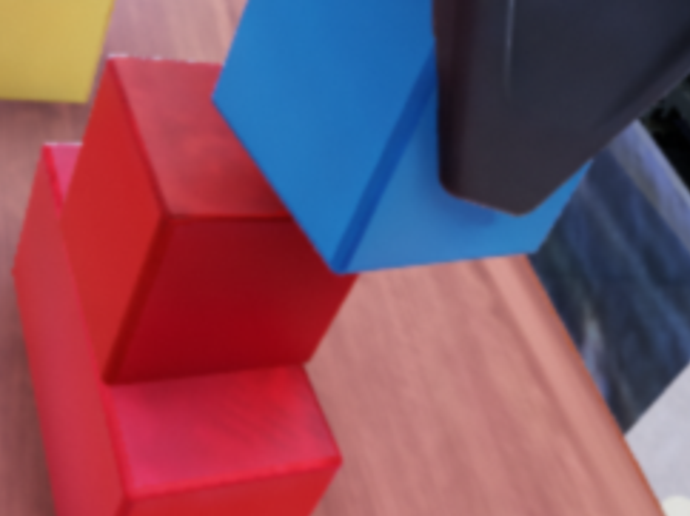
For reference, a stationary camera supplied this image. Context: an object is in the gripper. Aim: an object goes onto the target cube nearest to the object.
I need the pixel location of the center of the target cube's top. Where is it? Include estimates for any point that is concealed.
[250, 132]
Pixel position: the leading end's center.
[370, 177]
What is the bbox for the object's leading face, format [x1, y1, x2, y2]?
[205, 100, 538, 280]
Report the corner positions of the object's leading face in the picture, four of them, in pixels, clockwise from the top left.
[205, 100], [396, 105], [538, 256], [332, 280]
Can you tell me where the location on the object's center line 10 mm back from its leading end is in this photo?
[404, 103]
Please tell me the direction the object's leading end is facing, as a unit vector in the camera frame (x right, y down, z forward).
[-0.35, 0.81, 0.47]
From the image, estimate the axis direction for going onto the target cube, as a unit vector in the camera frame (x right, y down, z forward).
[-0.35, 0.76, 0.55]
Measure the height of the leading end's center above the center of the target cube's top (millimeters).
6.6 mm
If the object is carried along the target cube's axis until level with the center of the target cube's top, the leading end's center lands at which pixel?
[348, 219]
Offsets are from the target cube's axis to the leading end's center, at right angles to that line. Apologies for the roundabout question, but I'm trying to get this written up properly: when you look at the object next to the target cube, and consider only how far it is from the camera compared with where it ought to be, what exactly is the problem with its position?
It's too close to the camera
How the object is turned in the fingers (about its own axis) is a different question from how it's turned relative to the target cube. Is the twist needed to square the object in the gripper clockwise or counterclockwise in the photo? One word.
clockwise
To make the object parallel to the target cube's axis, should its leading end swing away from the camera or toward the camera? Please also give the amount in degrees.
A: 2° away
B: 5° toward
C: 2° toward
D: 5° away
D
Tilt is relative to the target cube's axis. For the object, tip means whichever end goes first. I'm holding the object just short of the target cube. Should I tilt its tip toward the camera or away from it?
Away from the camera.
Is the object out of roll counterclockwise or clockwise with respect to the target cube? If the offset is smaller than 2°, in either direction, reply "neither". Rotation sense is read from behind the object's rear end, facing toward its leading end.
Counterclockwise
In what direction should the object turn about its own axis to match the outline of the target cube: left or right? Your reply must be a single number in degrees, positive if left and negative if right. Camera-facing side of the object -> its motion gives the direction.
6
